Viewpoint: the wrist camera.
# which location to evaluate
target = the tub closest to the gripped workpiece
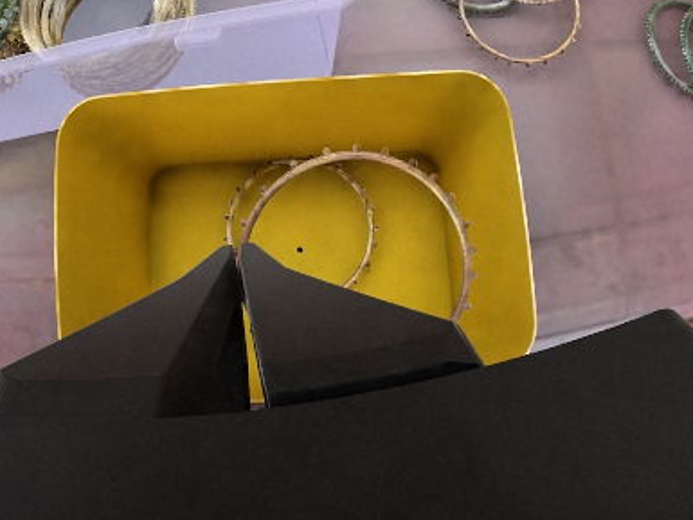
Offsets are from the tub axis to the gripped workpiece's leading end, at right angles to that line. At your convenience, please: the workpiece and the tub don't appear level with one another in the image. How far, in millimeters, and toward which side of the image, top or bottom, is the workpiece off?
Toward the bottom, 8 mm
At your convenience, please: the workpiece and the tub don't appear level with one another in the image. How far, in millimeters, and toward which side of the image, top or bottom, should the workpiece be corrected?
Toward the top, 8 mm
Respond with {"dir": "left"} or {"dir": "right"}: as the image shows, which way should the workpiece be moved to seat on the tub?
{"dir": "left"}
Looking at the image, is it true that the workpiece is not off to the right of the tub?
No
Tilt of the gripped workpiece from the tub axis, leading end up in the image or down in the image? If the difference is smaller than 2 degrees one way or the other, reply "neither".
Up
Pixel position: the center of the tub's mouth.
(282, 236)
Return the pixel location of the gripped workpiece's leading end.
(354, 268)
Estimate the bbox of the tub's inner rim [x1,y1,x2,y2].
[63, 71, 534, 390]
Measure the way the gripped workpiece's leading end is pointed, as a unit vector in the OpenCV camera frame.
[0.07, 0.14, 0.99]
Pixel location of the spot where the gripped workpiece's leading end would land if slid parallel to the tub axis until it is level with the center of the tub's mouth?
(352, 268)
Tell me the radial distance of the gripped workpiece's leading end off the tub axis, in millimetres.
19 mm
